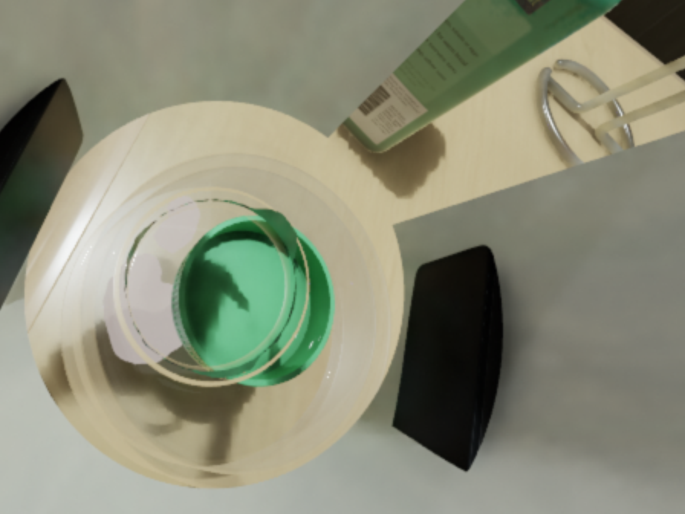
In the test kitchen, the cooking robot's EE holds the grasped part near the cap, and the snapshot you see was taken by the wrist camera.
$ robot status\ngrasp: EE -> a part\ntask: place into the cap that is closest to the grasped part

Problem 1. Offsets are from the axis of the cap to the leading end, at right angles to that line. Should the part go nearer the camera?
No
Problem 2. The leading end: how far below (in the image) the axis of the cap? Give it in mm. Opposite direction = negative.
-9.6
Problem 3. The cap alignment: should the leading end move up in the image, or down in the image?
Down
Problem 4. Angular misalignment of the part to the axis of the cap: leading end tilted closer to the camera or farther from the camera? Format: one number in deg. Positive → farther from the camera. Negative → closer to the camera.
13
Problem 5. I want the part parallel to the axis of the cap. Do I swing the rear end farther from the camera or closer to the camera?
Farther
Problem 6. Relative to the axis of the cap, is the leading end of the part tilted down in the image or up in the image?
Up
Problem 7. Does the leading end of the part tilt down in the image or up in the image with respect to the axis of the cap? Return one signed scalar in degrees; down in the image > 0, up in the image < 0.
-2
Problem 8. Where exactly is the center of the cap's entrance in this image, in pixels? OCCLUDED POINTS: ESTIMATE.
(261, 295)
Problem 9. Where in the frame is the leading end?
(209, 284)
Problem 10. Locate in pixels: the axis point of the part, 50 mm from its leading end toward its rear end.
(230, 277)
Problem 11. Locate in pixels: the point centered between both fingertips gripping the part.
(283, 147)
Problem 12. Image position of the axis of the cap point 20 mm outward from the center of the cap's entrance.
(286, 288)
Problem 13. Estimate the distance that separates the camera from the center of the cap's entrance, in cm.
15.7 cm
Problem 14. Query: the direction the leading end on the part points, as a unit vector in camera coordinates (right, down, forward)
[-0.20, 0.20, 0.96]
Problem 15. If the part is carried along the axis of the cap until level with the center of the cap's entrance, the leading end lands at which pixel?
(203, 287)
